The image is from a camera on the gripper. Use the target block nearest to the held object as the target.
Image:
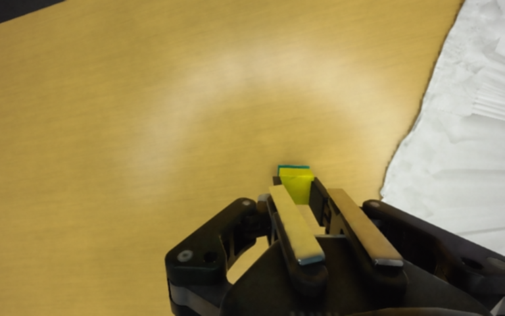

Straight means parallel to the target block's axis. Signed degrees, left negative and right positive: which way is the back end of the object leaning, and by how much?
+7°

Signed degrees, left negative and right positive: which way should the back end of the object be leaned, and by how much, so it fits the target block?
-7°

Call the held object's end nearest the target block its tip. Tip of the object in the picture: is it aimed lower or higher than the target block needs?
higher
